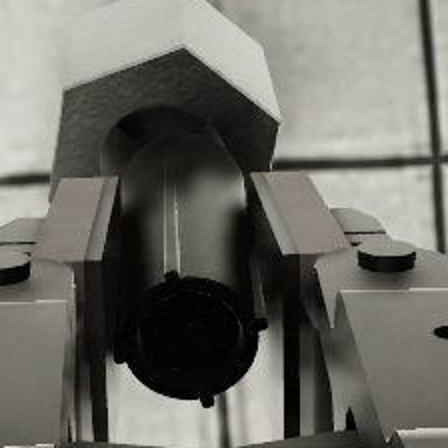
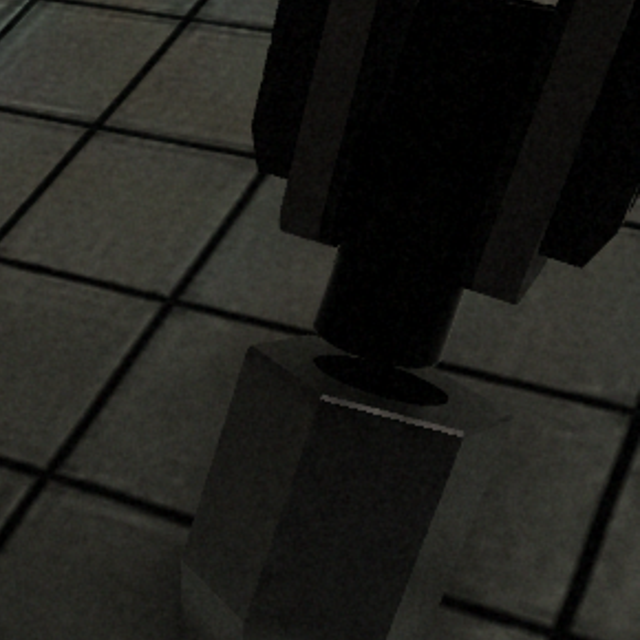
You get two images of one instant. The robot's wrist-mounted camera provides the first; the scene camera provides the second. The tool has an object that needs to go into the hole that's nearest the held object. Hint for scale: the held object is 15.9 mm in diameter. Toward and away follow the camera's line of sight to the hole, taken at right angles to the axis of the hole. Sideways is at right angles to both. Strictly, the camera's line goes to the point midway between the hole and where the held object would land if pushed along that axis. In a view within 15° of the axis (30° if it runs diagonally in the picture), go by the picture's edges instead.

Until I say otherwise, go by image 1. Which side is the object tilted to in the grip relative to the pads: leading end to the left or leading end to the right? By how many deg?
right, 1 deg
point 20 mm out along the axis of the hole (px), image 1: [165, 234]
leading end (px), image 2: [375, 342]
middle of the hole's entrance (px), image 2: [380, 379]
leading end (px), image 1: [182, 190]
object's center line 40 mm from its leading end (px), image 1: [189, 334]
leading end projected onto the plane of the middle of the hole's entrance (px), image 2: [366, 369]

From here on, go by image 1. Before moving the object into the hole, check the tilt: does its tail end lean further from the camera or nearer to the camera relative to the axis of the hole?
nearer

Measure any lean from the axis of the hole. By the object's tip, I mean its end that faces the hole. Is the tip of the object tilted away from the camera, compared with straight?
Yes
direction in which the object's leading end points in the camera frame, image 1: [-0.05, -0.37, 0.93]
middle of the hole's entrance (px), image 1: [163, 163]
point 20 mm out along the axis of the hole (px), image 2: [437, 220]
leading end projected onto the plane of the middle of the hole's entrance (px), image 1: [182, 179]
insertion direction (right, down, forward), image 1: [-0.06, -0.45, 0.89]
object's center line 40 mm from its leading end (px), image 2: [491, 9]
